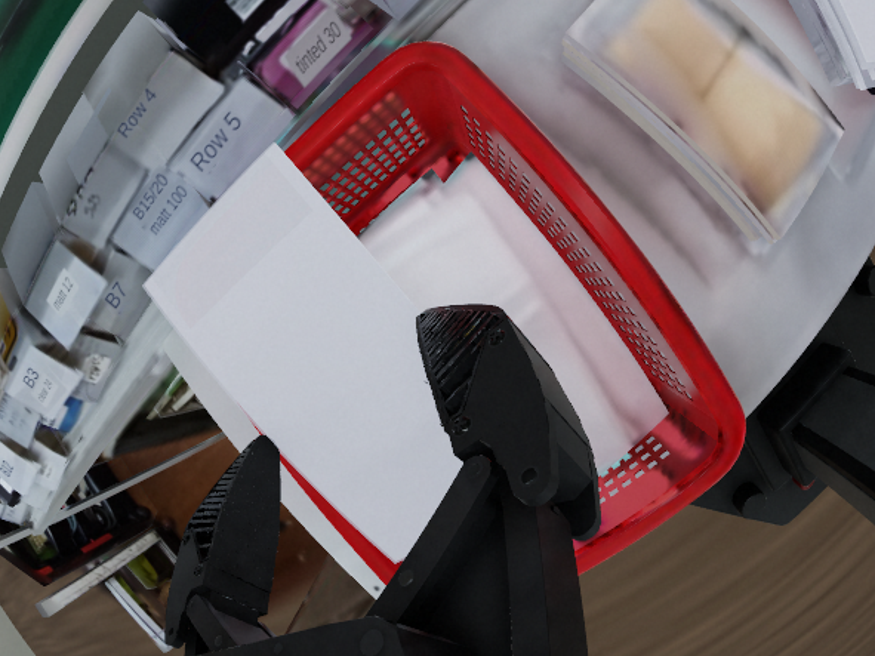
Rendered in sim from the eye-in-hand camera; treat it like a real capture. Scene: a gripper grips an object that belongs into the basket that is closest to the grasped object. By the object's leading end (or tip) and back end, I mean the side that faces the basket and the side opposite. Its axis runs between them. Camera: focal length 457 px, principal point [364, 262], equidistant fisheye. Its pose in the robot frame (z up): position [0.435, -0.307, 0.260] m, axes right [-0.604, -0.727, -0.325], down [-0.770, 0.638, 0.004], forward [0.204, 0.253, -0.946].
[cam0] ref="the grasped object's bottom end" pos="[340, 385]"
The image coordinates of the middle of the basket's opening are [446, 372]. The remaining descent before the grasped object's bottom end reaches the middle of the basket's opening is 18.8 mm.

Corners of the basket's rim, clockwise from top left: [186, 286], [425, 51], [736, 444], [443, 620]
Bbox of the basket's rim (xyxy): [186, 51, 736, 620]
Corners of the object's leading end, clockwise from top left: [275, 142], [555, 472], [395, 561], [144, 285]
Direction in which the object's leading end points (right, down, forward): [0.19, -0.15, 0.97]
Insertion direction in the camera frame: [0.33, 0.00, 0.95]
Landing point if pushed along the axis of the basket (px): [356, 374]
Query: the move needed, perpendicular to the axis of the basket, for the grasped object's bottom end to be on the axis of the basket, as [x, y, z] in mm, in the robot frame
[-22.3, -32.3, 0.0]
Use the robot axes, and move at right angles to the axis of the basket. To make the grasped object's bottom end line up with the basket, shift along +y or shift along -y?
-y
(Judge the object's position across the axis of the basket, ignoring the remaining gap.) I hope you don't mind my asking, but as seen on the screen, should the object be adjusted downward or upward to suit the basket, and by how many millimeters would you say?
Upward, 3 mm
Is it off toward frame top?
No
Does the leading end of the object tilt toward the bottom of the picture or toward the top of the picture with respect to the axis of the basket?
Up
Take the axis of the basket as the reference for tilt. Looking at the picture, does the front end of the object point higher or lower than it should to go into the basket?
higher
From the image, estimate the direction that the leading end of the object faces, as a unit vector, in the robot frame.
[0.20, 0.01, -0.98]
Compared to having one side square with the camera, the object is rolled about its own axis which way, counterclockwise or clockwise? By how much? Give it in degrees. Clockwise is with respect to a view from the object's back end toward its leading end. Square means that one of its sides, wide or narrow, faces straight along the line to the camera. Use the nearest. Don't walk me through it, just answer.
Clockwise, 20 deg
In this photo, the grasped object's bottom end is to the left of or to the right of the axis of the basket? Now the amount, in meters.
Left, 0.039 m
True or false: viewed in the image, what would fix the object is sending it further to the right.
True
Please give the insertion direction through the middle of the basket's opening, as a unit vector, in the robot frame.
[0.00, 0.00, -1.00]
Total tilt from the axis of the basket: 11 deg
